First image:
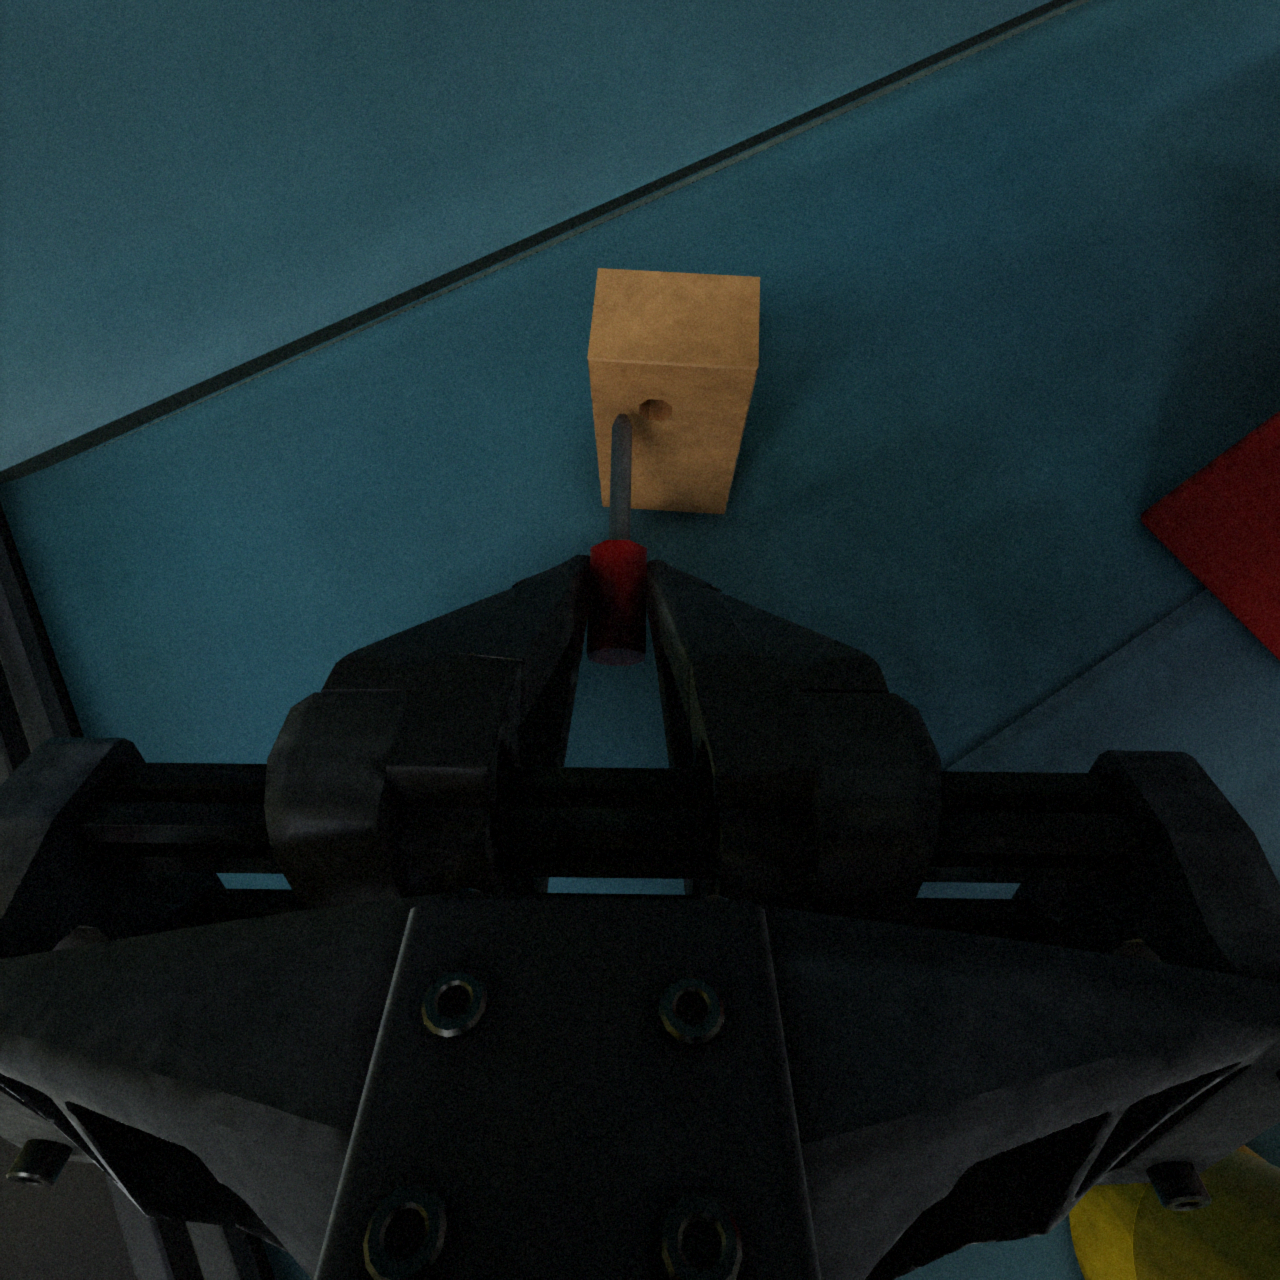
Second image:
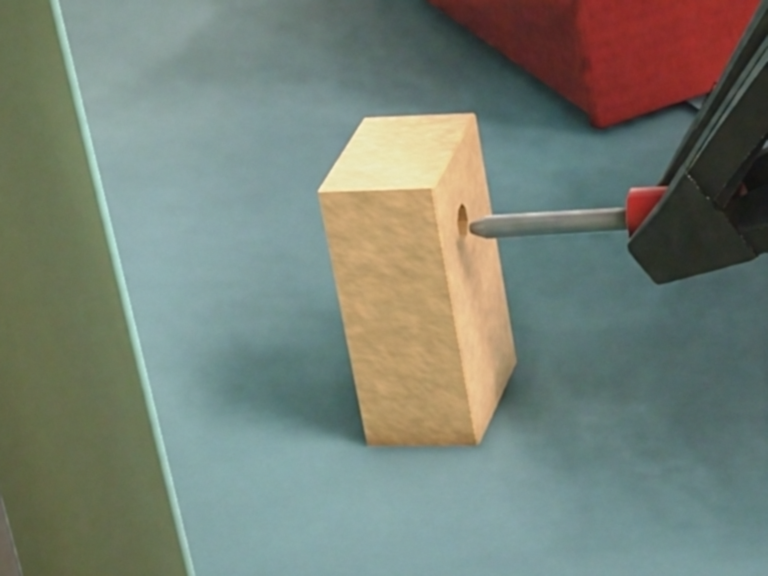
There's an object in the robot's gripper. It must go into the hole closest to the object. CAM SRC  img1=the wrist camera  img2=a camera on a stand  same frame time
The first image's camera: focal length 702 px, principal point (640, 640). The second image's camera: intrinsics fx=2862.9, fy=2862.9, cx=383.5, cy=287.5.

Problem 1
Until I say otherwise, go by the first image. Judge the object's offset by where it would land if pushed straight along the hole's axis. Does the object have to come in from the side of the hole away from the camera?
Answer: No
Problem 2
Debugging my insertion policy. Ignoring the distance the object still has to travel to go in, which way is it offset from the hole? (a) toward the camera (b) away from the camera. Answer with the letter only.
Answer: a
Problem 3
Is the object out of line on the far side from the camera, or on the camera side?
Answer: On the camera side, 2.0 mm.
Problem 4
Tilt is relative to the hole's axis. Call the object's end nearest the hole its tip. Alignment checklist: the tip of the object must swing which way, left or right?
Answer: right
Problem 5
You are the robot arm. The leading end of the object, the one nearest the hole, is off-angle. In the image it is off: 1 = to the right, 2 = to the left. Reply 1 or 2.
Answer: 2
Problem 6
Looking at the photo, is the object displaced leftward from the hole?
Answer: Yes
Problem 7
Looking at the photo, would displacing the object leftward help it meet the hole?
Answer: No
